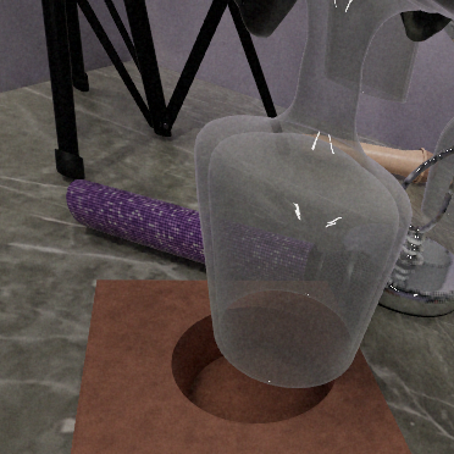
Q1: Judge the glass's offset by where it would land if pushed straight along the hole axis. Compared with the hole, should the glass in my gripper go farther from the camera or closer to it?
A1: It should go closer to the camera.
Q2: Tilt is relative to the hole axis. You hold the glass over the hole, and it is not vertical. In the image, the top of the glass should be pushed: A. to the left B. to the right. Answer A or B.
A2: A
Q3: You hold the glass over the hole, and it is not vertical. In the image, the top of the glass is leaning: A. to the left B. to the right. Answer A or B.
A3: B
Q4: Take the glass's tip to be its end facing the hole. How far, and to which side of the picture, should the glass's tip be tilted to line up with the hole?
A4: 3° to the right
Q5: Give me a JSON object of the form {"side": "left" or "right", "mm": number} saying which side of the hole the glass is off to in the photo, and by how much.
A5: {"side": "right", "mm": 13}
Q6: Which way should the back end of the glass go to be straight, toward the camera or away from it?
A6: Away from the camera, by 2°.
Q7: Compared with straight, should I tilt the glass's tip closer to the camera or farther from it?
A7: Closer to the camera.
